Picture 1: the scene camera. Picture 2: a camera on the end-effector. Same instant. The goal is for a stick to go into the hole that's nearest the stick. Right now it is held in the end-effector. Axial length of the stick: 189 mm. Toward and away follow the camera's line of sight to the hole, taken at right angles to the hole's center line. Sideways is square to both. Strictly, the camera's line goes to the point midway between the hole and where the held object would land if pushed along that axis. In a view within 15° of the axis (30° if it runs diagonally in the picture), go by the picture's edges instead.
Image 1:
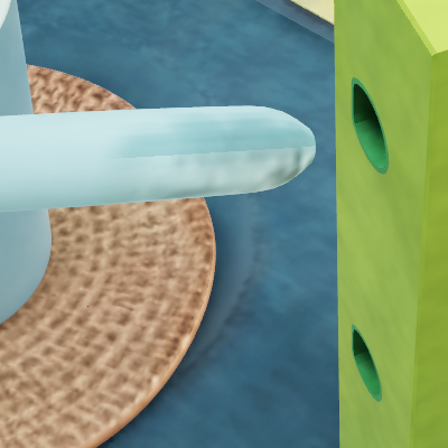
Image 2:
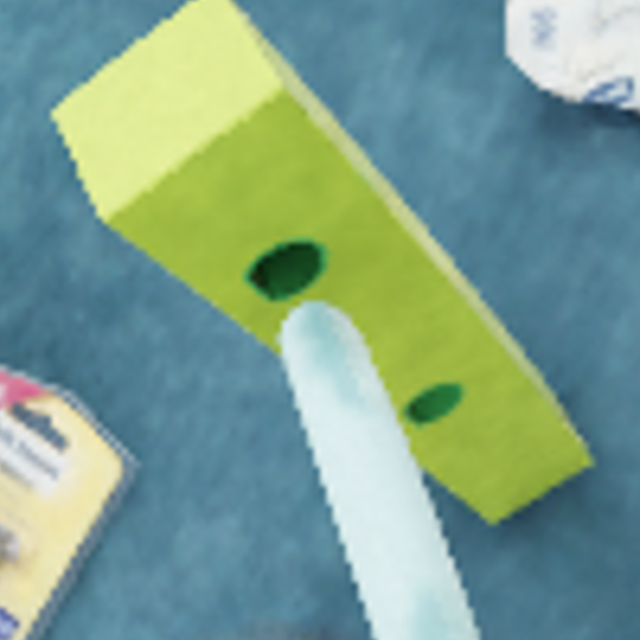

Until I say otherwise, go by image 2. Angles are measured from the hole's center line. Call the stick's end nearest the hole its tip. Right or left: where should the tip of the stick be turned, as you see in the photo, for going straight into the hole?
left
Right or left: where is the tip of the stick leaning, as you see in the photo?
right
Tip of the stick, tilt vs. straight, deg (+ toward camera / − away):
-22.0°
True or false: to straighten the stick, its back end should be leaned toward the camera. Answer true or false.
false
